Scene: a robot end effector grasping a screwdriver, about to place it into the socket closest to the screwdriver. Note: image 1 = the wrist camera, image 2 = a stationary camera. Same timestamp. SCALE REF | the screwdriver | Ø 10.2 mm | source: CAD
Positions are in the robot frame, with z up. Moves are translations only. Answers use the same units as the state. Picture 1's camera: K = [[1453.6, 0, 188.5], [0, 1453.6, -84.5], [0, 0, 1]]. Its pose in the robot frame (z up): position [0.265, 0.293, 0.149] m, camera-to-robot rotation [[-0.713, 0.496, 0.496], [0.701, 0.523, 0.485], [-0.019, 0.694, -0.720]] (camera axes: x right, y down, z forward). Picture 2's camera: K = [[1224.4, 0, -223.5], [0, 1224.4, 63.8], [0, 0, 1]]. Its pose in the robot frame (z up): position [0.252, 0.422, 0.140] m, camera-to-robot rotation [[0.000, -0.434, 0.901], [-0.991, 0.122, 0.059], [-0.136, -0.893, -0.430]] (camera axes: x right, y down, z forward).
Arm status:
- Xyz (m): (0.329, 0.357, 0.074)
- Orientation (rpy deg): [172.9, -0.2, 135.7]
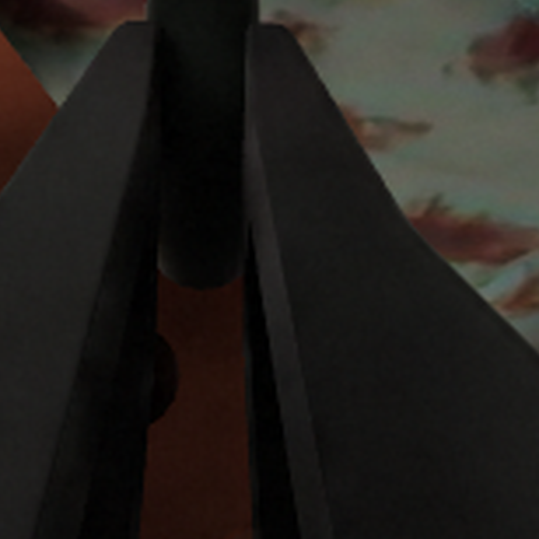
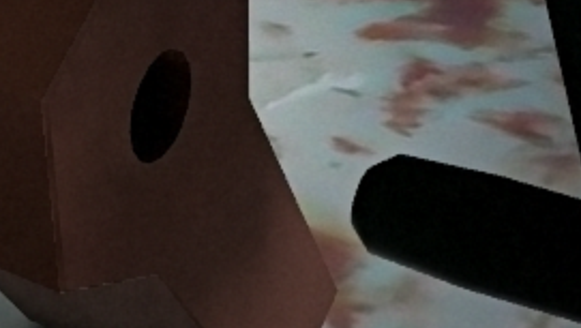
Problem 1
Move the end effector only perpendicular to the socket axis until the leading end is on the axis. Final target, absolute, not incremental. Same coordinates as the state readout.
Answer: (0.335, 0.351, 0.072)
